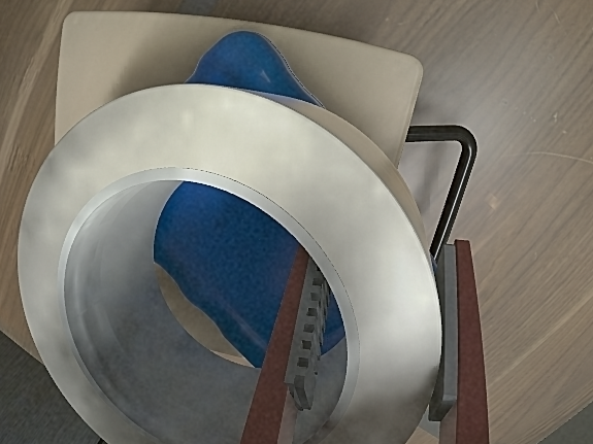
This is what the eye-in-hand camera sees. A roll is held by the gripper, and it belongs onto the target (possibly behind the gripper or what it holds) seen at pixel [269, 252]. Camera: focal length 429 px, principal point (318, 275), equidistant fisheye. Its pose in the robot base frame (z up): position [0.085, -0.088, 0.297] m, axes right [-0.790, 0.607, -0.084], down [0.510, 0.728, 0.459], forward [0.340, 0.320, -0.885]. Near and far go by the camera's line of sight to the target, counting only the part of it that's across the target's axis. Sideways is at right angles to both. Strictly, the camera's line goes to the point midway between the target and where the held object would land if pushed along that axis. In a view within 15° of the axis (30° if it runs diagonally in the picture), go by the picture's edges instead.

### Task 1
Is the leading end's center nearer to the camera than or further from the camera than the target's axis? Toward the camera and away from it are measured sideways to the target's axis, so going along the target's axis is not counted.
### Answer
further

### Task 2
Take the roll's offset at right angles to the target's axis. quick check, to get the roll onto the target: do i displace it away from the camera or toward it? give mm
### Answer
toward the camera, 5 mm

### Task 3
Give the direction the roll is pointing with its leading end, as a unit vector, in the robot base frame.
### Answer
[-0.01, 0.15, -0.99]

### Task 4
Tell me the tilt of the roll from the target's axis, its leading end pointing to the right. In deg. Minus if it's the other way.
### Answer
8

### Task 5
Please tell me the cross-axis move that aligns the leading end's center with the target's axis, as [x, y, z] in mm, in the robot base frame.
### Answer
[-5.7, -0.8, 0.0]

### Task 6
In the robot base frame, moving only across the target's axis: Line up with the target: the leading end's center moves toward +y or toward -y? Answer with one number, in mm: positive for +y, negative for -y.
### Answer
-1

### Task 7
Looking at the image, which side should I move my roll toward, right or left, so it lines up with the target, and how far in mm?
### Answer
Right, 2 mm

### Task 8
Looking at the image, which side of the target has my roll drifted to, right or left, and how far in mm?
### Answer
Left, 2 mm

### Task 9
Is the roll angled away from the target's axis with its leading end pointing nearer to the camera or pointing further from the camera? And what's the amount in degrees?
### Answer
3° further

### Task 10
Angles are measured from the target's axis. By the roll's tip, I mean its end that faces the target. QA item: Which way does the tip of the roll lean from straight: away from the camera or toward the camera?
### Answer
The tip leans 3° away from the camera.
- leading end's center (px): (253, 275)
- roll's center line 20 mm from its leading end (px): (231, 298)
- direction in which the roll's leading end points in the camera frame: [0.18, -0.35, 0.92]
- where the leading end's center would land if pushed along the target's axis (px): (258, 263)
